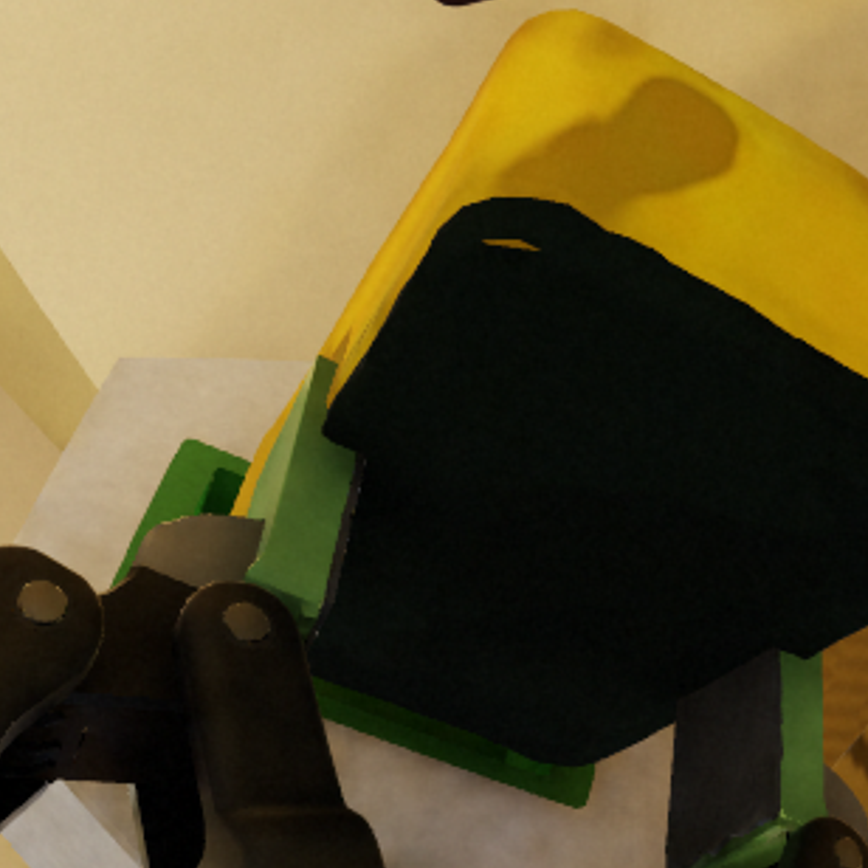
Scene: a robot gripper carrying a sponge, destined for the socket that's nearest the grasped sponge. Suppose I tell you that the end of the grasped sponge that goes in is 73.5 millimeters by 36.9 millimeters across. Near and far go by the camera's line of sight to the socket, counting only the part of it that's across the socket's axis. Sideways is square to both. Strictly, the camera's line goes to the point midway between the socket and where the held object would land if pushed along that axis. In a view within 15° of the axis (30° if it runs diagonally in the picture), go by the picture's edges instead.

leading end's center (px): [413, 615]
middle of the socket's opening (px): [378, 618]
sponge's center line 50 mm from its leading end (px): [550, 489]
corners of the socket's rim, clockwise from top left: [213, 464], [574, 612], [554, 781], [144, 627]
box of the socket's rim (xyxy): [144, 464, 574, 781]
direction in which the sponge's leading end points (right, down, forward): [-0.46, 0.34, 0.82]
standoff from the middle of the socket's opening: 6 mm
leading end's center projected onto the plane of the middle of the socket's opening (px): [400, 634]
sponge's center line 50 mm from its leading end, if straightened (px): [542, 428]
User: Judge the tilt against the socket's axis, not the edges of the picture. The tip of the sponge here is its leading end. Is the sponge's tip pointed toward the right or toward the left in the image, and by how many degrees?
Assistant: Toward the left, 6°
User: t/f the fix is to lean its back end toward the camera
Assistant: false
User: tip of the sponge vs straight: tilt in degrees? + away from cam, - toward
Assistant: +10°
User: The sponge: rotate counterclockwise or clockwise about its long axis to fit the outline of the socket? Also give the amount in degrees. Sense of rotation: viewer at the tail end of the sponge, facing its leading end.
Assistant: clockwise, 1 degree
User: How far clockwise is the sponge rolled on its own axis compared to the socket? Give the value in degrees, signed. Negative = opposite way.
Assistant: -1
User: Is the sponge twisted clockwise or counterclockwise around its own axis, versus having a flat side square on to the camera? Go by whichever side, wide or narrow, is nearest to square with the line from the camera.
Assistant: counterclockwise
